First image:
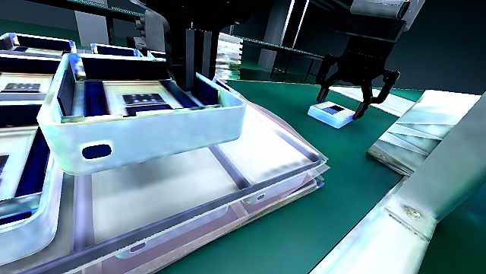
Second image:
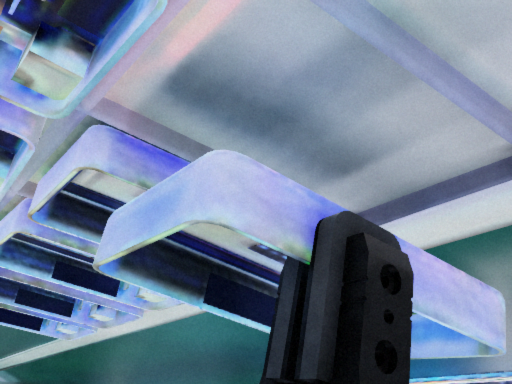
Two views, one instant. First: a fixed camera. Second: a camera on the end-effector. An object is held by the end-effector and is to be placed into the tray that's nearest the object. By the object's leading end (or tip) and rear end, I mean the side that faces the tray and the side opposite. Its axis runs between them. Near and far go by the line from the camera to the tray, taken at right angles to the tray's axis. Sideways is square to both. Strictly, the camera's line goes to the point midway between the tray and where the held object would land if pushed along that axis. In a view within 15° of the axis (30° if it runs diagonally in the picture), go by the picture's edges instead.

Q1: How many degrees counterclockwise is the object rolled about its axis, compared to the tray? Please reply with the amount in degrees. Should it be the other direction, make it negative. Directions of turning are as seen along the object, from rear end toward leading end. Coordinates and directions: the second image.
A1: +0.6
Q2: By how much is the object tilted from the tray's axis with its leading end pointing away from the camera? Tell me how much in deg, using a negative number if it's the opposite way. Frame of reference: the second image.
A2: -0.6
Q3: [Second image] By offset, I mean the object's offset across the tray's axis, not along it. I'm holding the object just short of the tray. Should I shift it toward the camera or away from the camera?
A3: I should shift it toward the camera.
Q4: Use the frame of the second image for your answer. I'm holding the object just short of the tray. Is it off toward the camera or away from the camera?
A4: It's off away from the camera.
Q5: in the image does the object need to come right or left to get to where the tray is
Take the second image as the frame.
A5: left
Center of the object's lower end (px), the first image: (146, 107)
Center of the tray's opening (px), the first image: (157, 146)
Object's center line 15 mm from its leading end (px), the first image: (143, 81)
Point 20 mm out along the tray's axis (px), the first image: (157, 121)
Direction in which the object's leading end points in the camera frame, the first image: [-0.15, 0.86, 0.49]
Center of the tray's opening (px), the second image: (314, 138)
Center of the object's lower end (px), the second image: (308, 252)
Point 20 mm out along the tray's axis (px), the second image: (309, 194)
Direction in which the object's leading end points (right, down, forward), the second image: [0.18, -0.88, 0.44]
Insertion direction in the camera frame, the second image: [0.12, -0.88, 0.46]
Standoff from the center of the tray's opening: 34.3 mm
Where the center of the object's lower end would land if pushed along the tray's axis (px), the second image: (315, 156)
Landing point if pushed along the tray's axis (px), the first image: (148, 154)
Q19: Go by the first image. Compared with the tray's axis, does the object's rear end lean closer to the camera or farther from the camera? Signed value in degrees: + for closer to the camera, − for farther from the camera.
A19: -2.0
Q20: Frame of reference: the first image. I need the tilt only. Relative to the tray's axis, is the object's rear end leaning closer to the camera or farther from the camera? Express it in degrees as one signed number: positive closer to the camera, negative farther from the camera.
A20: -2.0
